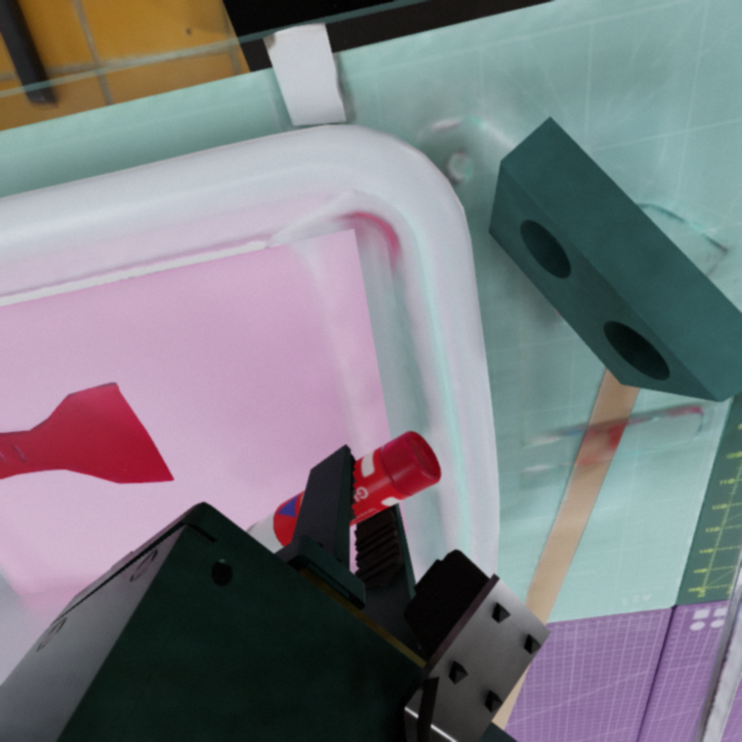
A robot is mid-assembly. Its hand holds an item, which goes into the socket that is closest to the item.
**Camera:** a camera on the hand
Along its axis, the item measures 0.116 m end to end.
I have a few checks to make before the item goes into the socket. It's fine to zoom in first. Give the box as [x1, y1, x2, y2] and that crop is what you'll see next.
[250, 120, 700, 570]
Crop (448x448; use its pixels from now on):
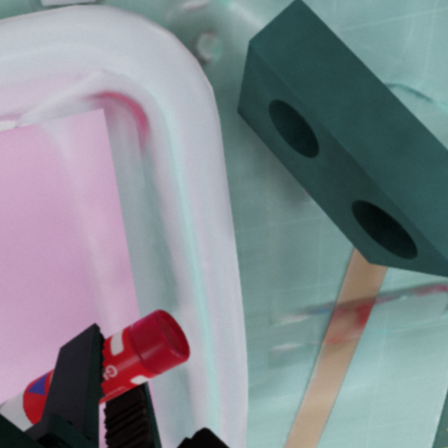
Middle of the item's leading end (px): (173, 333)
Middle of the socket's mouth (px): (381, 229)
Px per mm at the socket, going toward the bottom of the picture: 2.8
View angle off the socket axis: 72 degrees
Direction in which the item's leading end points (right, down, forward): [0.75, -0.57, -0.33]
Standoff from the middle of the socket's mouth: 94 mm
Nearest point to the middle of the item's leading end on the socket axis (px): (188, 355)
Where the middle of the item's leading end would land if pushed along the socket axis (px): (357, 207)
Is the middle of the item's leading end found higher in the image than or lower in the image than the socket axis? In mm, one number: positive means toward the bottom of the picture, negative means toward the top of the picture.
-12
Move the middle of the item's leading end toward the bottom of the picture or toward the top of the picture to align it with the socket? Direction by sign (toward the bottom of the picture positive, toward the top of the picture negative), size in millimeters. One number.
12
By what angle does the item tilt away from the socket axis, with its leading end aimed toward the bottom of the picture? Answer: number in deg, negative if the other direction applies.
3
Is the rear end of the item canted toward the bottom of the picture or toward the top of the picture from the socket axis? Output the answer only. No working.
Up
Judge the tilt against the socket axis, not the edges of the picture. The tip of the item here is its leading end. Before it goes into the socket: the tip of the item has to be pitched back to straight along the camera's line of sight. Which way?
Away from the lens
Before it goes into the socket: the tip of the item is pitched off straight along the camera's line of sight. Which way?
Toward the lens
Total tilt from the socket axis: 5 degrees
